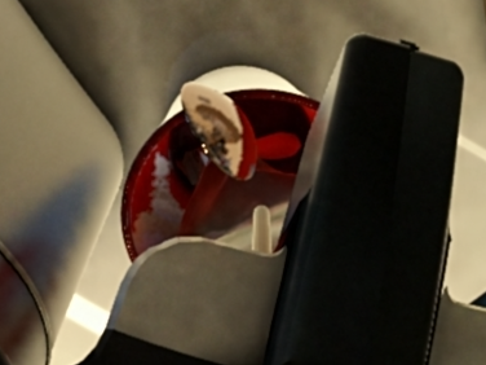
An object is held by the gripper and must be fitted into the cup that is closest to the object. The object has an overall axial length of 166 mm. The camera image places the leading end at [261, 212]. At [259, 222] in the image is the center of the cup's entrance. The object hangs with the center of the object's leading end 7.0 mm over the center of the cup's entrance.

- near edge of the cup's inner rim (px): [232, 100]
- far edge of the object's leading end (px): [263, 219]
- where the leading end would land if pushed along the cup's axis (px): [259, 204]
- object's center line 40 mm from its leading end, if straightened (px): [274, 265]

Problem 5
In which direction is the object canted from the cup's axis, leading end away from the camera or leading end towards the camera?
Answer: away

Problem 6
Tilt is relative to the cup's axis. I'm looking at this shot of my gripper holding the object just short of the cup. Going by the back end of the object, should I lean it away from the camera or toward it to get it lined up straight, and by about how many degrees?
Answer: Away from the camera, 9°

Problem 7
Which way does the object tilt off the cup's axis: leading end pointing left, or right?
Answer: right

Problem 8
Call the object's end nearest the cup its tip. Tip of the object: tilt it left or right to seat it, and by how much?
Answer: Left by 3°

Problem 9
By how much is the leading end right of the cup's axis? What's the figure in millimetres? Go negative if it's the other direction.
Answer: 1

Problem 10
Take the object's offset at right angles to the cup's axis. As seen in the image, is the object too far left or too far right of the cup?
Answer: Too far right

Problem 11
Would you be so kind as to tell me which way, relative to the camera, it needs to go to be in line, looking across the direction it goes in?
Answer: Away from the camera

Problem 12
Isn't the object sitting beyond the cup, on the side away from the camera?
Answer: No
